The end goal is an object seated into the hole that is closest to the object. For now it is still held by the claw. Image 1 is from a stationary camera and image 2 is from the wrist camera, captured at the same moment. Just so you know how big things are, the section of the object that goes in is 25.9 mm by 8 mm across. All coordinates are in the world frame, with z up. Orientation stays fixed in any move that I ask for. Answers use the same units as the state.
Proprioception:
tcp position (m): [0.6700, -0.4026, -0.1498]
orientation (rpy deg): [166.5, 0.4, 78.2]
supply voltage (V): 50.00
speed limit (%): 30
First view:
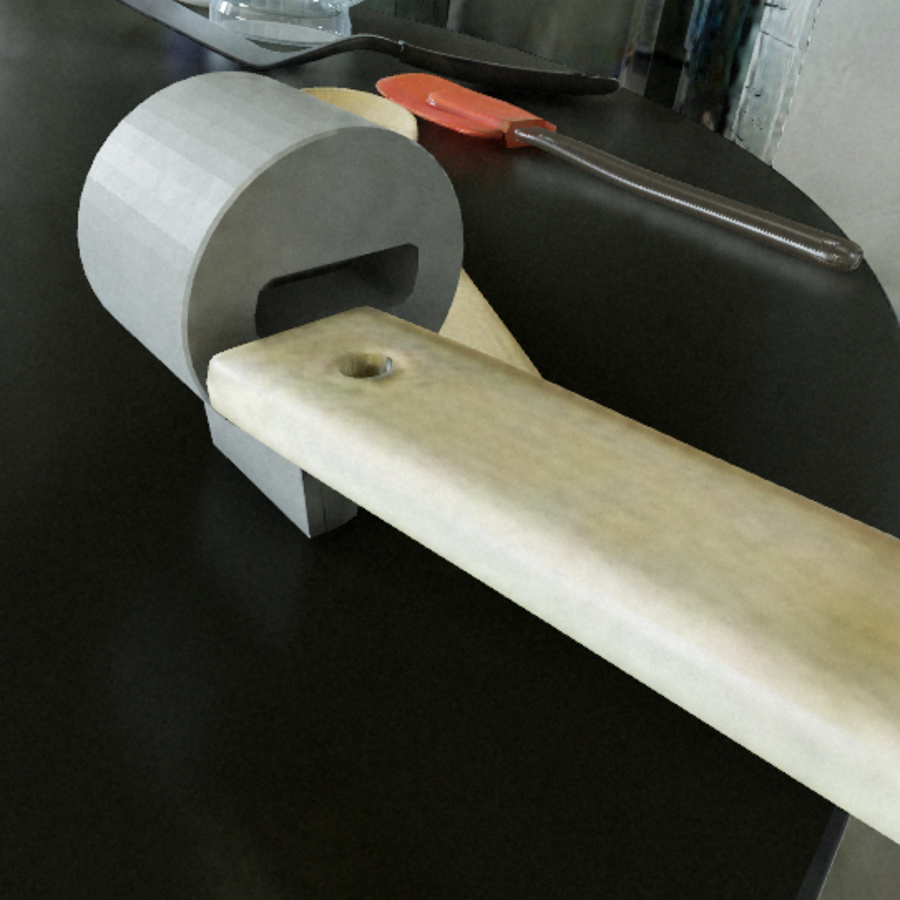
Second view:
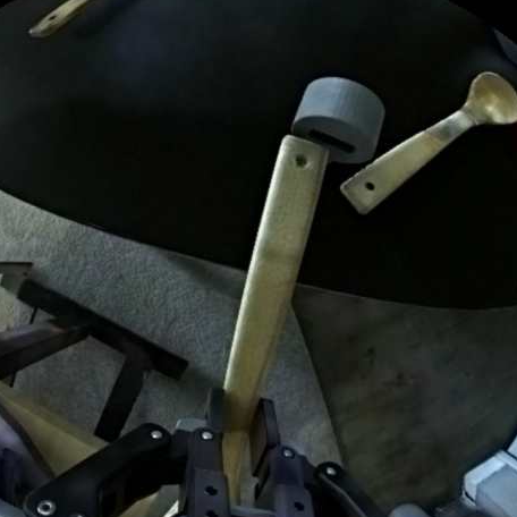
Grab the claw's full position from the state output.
[0.6700, -0.4026, -0.1498]

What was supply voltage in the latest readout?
50.00 V
